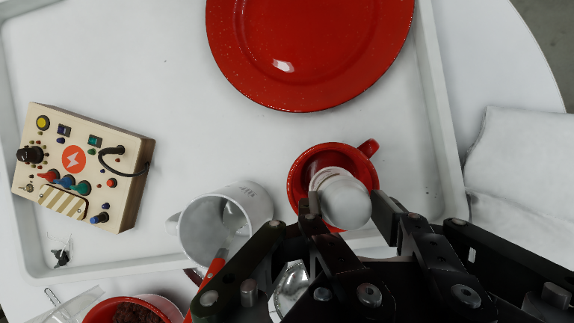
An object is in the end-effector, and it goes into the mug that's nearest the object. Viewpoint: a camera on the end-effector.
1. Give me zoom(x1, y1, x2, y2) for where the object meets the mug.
zoom(250, 90, 430, 270)
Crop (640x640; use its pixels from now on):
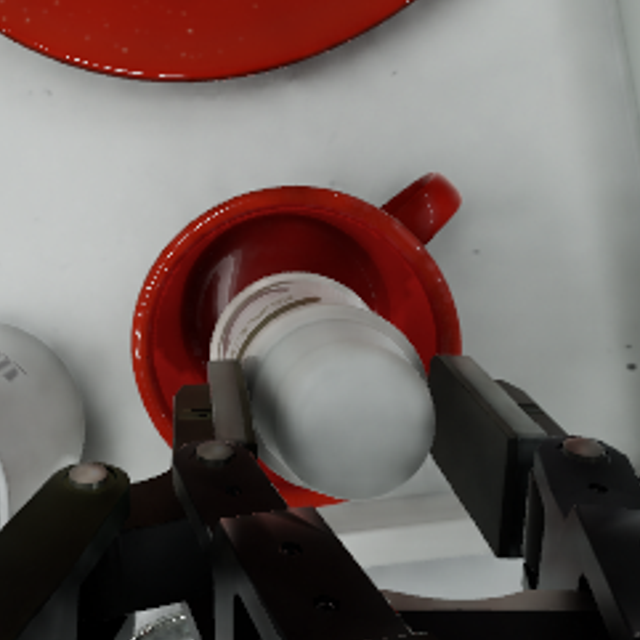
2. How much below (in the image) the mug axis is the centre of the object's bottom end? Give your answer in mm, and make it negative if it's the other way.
0
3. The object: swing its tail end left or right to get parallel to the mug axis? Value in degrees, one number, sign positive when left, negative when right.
6
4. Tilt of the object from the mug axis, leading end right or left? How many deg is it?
6° left
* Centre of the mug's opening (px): (291,350)
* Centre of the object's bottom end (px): (296,357)
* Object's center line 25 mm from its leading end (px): (313,376)
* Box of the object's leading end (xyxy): [210, 272, 382, 442]
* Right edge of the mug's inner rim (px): (446,353)
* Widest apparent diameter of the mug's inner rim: 301 px
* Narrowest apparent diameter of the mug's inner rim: 290 px
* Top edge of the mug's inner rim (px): (292,202)
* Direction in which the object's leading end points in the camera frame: [0.05, -0.04, 1.00]
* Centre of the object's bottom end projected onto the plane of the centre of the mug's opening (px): (293,349)
